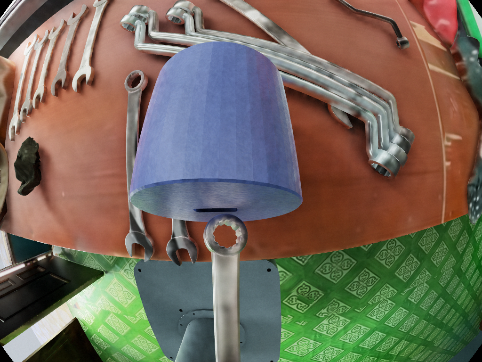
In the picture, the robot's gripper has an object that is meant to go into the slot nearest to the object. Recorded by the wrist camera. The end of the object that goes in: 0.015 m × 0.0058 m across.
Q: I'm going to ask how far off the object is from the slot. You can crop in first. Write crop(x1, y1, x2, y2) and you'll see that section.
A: crop(60, 142, 280, 362)
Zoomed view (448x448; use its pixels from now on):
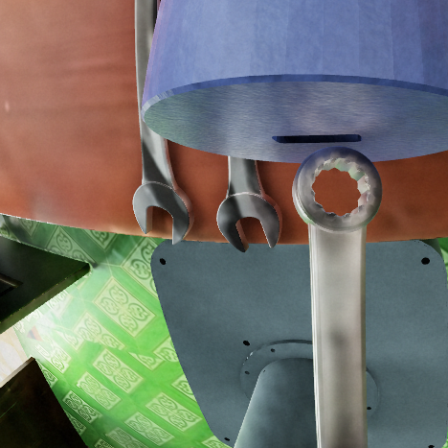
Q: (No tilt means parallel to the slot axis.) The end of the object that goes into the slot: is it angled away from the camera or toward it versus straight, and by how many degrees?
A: Away from the camera, 7°
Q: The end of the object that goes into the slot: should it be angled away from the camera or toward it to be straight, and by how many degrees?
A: Toward the camera, 7°
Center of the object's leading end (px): (337, 148)
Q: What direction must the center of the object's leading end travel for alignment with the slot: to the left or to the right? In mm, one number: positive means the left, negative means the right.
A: 3
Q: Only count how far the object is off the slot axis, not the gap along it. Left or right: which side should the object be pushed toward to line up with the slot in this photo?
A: left
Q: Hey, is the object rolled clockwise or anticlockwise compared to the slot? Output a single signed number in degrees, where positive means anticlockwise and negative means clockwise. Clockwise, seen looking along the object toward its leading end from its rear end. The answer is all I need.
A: -19
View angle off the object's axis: 72°
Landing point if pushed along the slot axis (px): (337, 139)
